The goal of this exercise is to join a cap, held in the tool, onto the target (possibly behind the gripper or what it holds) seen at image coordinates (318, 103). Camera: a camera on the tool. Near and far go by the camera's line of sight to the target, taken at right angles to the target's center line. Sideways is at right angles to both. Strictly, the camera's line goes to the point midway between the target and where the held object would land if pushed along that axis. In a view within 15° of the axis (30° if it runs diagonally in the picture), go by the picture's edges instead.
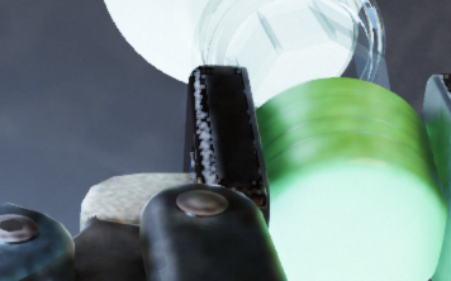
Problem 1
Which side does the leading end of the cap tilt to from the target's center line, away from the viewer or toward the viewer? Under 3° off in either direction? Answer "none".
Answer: toward
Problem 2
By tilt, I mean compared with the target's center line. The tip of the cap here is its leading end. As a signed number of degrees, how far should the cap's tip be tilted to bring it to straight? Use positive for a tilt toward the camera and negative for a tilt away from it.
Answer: -7°
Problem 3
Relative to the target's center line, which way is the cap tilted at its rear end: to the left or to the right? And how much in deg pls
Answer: left, 10°
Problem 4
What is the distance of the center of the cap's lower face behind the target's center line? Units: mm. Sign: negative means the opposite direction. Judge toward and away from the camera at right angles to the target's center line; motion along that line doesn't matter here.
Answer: +5.8
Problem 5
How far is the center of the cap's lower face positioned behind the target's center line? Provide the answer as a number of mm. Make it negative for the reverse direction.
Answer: +5.8
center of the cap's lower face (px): [329, 155]
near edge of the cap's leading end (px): [286, 83]
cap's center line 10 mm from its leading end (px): [338, 203]
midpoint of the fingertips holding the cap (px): [330, 138]
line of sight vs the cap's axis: 36°
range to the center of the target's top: 17.6 cm
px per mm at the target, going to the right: 7.8
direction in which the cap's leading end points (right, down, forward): [0.02, -0.55, 0.83]
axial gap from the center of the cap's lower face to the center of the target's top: 3.2 mm
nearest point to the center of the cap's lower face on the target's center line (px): [324, 113]
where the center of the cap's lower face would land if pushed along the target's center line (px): [324, 146]
